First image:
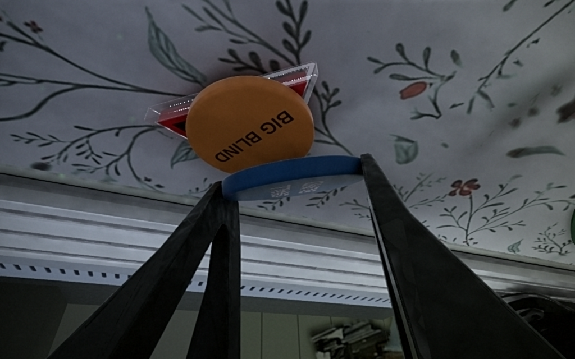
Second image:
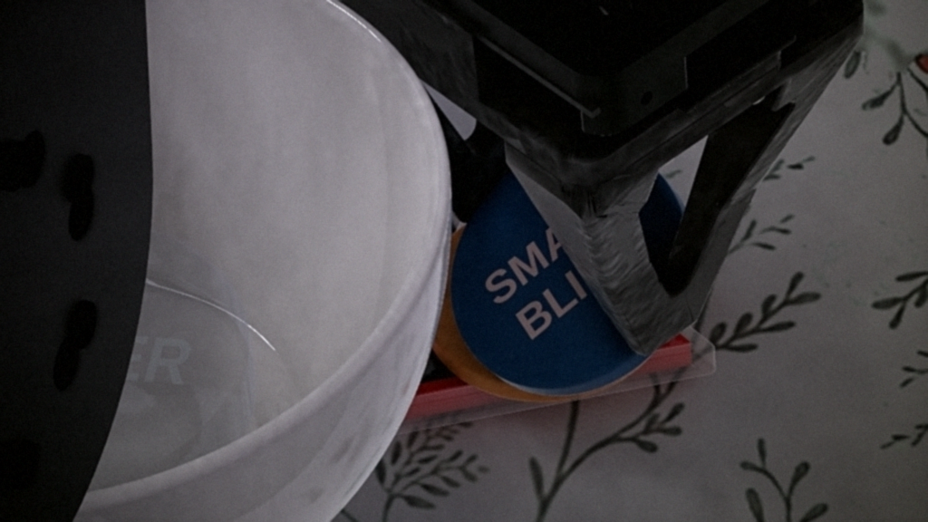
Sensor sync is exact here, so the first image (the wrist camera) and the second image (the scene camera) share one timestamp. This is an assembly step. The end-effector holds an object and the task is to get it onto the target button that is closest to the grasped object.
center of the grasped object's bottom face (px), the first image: [292, 173]
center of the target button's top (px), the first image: [251, 139]
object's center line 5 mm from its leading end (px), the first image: [294, 187]
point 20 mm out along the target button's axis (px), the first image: [249, 180]
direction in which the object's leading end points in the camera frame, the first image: [-0.14, -0.98, 0.15]
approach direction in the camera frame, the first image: [-0.04, -0.80, 0.60]
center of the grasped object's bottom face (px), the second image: [578, 274]
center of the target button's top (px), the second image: [545, 288]
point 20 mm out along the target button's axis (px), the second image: [538, 218]
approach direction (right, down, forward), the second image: [0.08, 0.67, 0.74]
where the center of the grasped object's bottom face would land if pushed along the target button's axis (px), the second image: [583, 338]
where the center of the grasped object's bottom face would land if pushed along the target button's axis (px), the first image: [290, 136]

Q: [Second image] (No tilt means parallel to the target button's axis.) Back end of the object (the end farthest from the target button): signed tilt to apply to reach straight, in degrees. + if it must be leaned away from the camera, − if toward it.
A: 17°

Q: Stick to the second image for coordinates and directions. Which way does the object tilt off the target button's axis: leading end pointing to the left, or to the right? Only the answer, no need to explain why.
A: right

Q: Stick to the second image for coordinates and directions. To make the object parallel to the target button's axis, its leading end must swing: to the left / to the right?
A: left

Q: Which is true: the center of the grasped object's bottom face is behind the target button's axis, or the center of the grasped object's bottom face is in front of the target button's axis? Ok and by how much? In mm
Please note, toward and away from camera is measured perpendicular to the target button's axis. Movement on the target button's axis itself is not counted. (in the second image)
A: in front, 14 mm

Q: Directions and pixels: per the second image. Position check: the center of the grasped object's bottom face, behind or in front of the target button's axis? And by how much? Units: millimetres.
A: in front, 14 mm

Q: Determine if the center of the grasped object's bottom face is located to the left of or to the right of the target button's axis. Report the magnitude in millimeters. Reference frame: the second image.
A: right, 6 mm

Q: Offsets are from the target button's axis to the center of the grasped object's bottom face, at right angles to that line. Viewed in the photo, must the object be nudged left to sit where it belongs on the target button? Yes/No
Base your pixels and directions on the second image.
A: Yes

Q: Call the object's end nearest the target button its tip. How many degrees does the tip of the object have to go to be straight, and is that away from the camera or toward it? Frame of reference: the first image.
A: 28°, away from the camera
